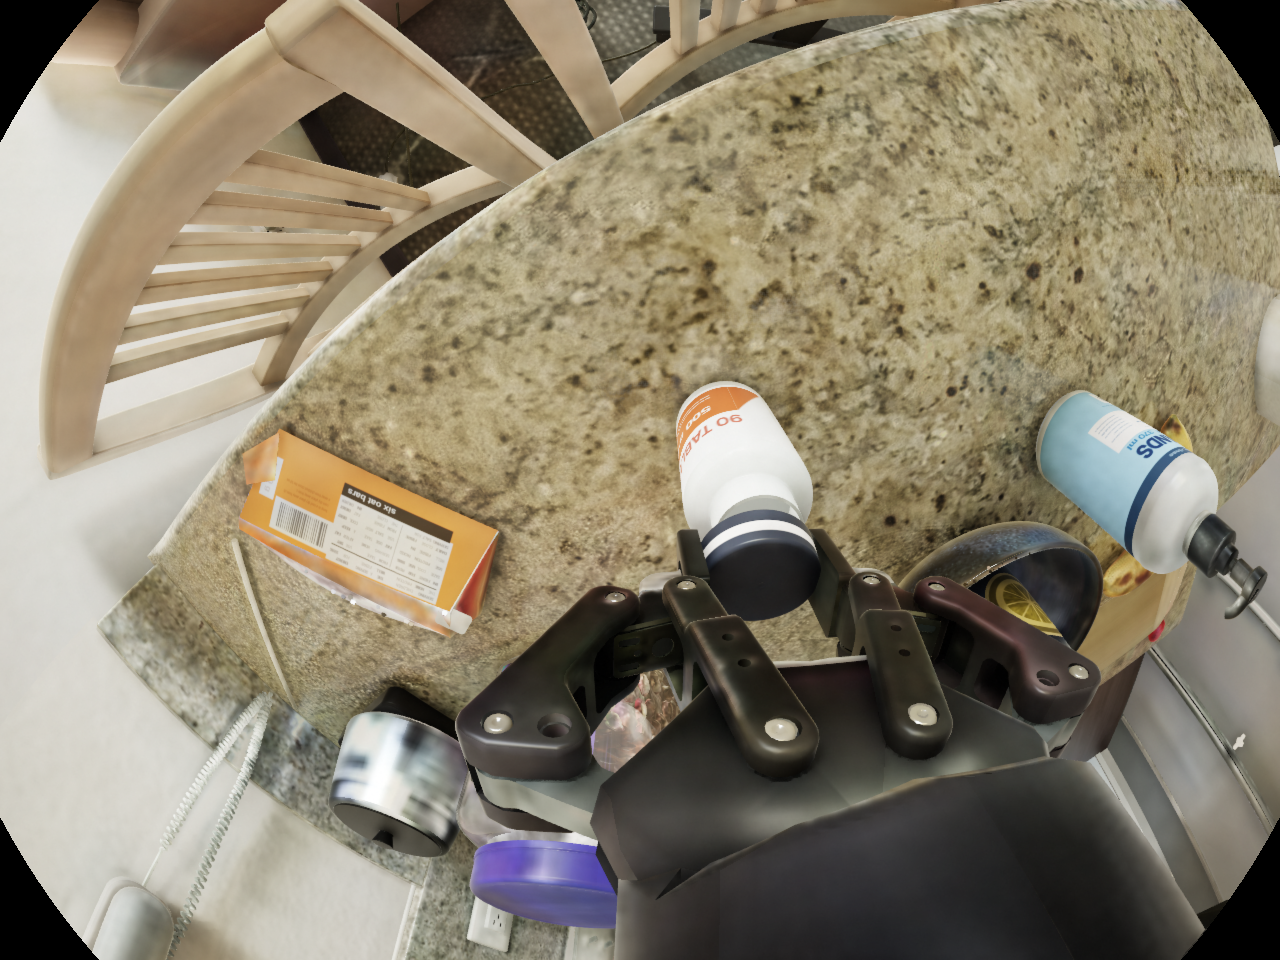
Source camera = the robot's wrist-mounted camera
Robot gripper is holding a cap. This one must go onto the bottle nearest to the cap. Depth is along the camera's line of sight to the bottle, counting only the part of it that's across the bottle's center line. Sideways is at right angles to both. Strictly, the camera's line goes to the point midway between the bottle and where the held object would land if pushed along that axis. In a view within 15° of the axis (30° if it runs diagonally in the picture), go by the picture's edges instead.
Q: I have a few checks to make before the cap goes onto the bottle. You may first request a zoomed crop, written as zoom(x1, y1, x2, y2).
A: zoom(640, 440, 850, 650)
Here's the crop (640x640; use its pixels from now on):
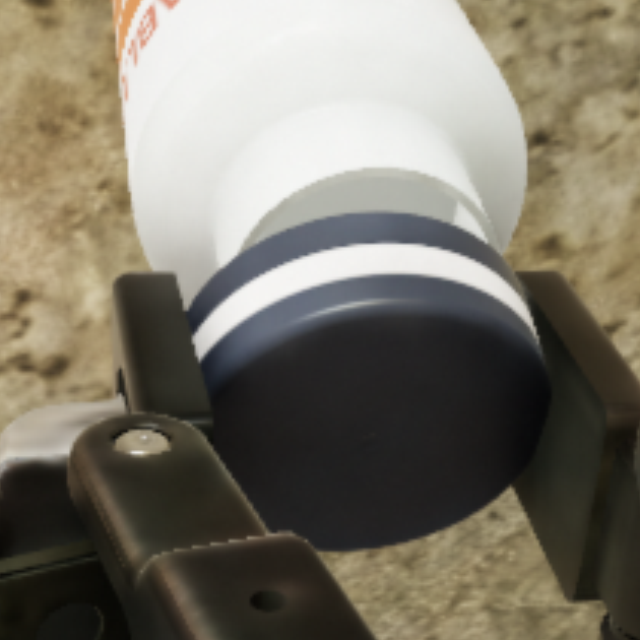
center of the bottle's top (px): (366,291)
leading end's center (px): (352,345)
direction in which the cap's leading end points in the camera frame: [0.03, -0.60, 0.80]
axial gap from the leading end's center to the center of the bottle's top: 0.4 cm
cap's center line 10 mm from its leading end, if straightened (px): (367,400)
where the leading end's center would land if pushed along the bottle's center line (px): (345,323)
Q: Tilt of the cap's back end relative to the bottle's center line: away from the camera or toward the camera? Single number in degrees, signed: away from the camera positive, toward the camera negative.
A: +9
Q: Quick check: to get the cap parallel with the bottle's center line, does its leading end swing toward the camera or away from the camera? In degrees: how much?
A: away, 9 degrees
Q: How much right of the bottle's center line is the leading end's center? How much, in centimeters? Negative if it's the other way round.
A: -0.3
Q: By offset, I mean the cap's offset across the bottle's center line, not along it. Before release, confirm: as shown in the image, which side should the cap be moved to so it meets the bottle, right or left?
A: Right
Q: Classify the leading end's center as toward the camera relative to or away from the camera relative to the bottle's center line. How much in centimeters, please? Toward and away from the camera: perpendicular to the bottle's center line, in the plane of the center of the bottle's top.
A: away, 0.3 cm
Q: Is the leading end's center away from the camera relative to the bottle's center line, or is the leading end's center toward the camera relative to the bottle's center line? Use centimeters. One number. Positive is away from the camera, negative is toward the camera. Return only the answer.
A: +0.3
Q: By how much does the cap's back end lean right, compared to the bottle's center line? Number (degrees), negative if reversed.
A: -4
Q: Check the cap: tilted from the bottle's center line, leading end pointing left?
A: no
